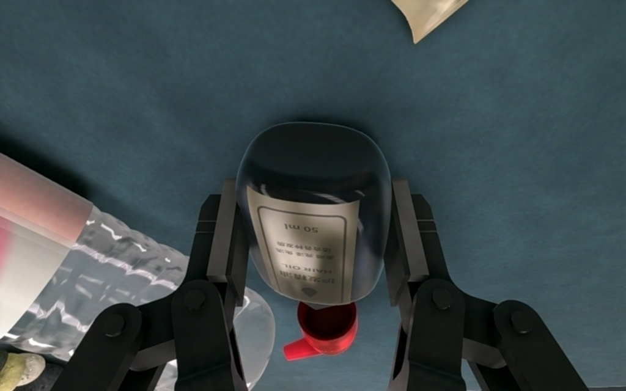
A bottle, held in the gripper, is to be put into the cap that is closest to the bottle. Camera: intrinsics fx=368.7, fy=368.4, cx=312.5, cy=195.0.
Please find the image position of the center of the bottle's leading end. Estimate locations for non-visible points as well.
(320, 282)
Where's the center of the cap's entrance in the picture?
(326, 310)
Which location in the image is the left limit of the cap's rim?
(300, 316)
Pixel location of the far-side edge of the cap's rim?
(321, 287)
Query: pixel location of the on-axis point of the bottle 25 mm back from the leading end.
(318, 258)
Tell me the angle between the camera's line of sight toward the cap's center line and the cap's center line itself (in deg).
24
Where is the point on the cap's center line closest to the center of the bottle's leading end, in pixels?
(321, 285)
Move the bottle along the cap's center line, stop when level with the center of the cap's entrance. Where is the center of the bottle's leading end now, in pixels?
(325, 307)
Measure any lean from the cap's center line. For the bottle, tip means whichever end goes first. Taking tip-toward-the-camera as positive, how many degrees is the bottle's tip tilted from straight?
-5 degrees
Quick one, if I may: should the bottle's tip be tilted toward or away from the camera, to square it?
Toward
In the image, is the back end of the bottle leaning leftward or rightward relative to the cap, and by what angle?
Rightward, 4°
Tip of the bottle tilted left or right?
Left
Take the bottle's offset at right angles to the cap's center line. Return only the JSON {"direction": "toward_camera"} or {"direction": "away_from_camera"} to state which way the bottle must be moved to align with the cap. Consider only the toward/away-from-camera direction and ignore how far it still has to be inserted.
{"direction": "toward_camera"}
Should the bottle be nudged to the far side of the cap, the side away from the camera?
No
